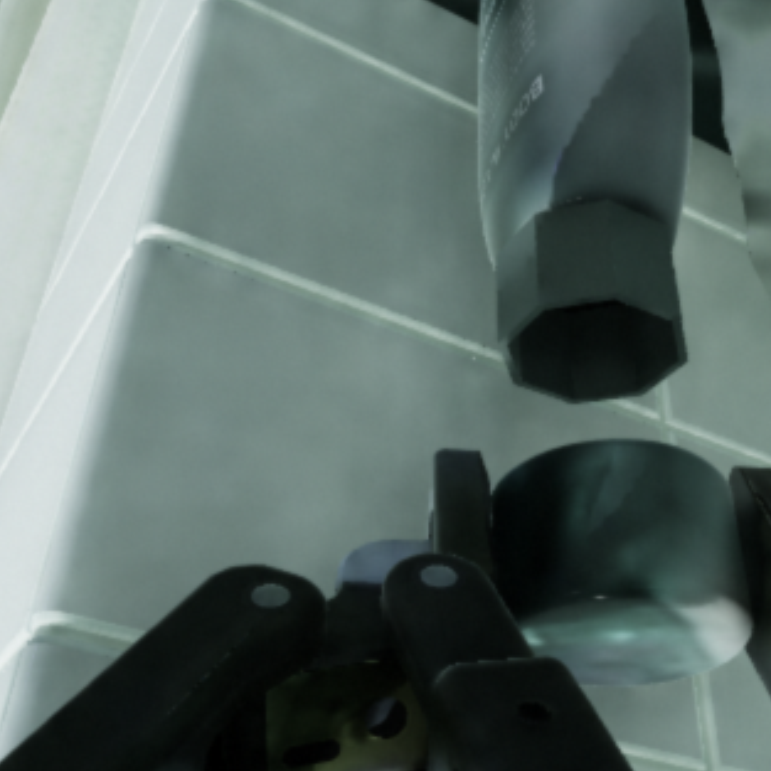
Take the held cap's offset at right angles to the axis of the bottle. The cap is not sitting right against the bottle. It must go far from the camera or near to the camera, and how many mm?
Near to the camera, by 3 mm.

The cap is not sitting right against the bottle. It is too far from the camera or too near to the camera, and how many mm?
Too far from the camera, by 3 mm.
